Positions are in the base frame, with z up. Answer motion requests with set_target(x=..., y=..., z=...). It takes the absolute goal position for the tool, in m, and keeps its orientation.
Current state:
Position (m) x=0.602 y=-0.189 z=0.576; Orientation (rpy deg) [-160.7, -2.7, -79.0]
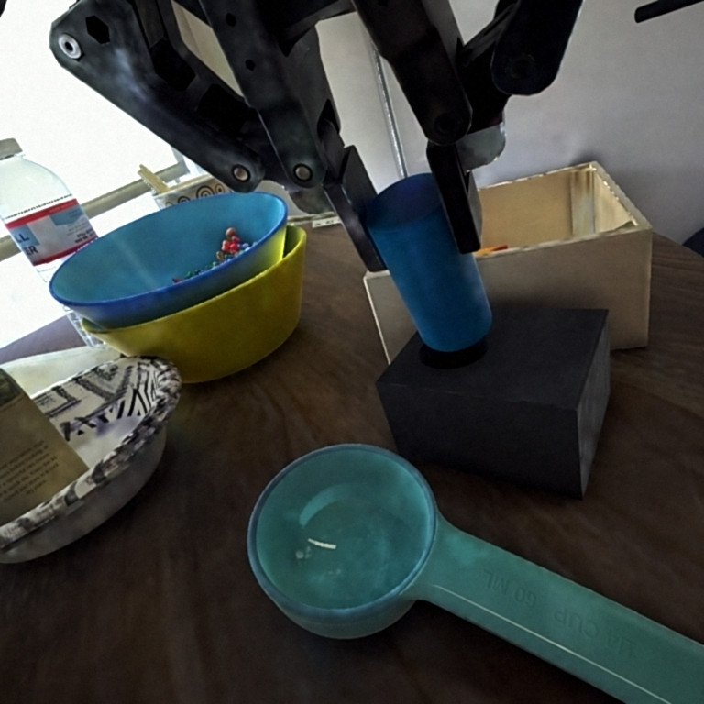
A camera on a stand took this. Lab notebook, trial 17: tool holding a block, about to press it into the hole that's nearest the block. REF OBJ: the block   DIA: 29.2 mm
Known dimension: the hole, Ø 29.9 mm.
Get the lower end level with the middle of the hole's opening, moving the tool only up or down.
set_target(x=0.602, y=-0.189, z=0.563)
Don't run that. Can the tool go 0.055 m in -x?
set_target(x=0.547, y=-0.189, z=0.576)
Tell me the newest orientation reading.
[-160.7, -2.7, -79.0]
